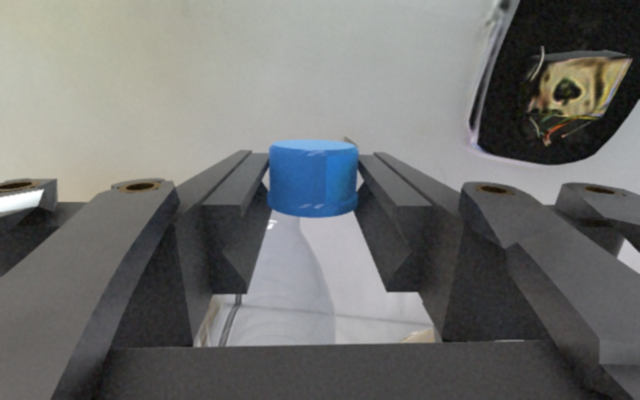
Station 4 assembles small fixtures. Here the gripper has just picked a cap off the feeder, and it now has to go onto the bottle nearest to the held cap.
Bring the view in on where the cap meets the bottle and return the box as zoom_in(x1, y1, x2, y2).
zoom_in(190, 20, 470, 300)
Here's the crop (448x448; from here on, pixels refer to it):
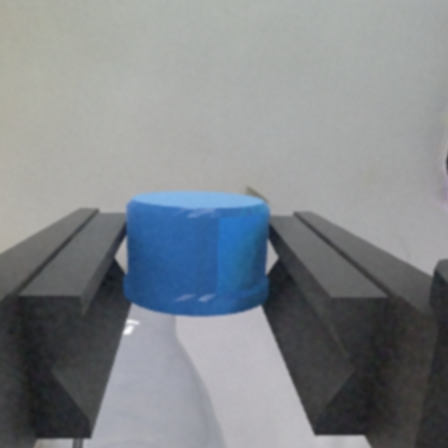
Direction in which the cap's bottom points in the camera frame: [-0.03, 0.95, 0.31]
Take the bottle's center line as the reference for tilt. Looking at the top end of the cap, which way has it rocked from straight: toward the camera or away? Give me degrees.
Away from the camera, 17°
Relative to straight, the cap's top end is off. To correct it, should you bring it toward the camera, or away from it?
toward
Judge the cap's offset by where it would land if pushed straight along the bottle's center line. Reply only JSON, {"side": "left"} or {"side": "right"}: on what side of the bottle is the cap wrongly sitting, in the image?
{"side": "right"}
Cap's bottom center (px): (196, 290)
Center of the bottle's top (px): (124, 299)
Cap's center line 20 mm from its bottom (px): (198, 202)
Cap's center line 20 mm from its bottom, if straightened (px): (203, 210)
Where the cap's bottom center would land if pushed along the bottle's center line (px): (194, 319)
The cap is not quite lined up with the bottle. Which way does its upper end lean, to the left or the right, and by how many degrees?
To the left, 2°
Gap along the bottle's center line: 9 mm
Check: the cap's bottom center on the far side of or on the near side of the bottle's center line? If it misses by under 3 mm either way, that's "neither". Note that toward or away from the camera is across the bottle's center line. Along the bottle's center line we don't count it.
Near side
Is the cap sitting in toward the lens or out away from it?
in
